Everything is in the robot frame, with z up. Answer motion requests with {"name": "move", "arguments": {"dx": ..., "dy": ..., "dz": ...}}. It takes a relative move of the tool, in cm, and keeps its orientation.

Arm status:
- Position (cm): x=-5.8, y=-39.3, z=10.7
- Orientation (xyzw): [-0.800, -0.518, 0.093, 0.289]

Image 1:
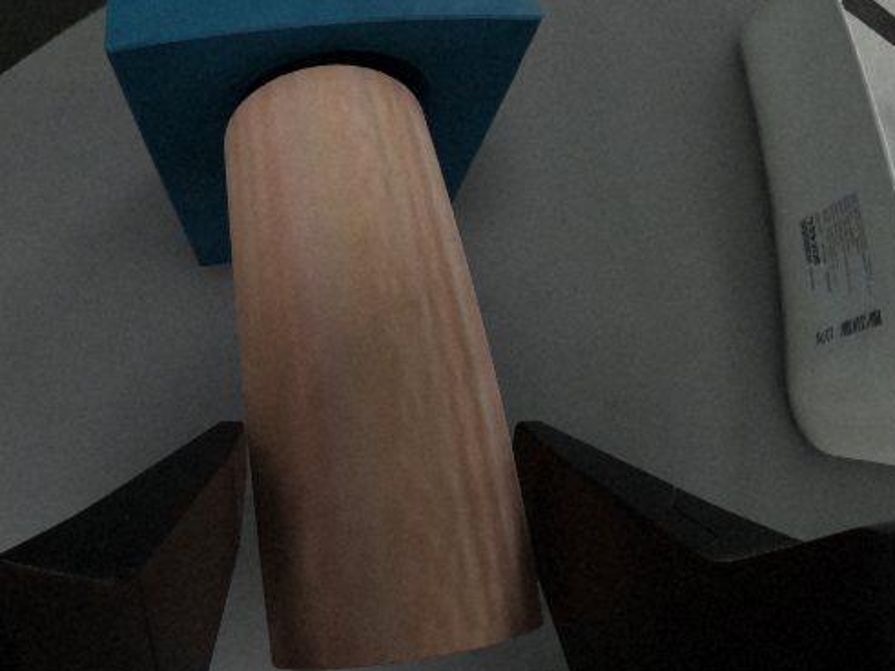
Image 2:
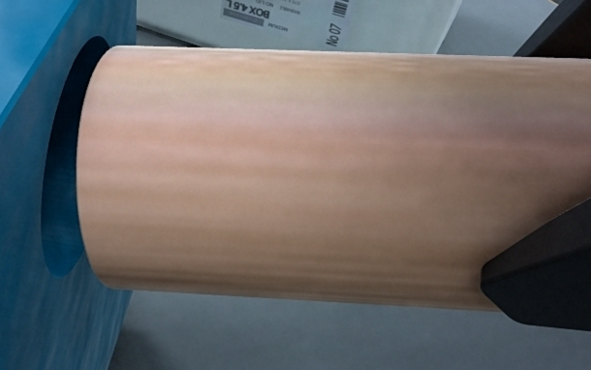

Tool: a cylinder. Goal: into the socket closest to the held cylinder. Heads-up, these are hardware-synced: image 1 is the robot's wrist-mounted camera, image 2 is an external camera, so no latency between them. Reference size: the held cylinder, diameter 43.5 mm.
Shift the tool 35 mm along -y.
{"name": "move", "arguments": {"dx": 0.0, "dy": -3.5, "dz": 0.0}}
